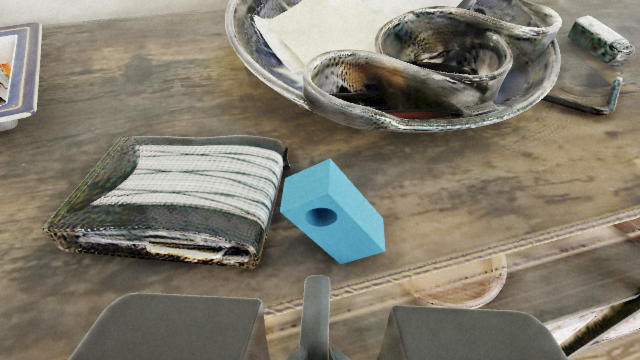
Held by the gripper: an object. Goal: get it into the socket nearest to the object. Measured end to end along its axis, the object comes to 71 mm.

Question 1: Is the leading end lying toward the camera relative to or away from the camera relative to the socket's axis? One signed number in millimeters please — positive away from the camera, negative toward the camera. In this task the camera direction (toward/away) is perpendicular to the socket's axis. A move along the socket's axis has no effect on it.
6.7
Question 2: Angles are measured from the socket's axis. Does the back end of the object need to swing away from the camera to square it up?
No
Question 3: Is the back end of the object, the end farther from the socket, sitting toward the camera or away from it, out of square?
Away from it
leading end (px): [317, 277]
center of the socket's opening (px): [320, 217]
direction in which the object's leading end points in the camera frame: [0.05, -0.83, 0.55]
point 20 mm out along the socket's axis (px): [318, 253]
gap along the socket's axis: 28.2 mm
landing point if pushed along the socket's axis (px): [321, 225]
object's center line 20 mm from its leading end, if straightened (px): [315, 322]
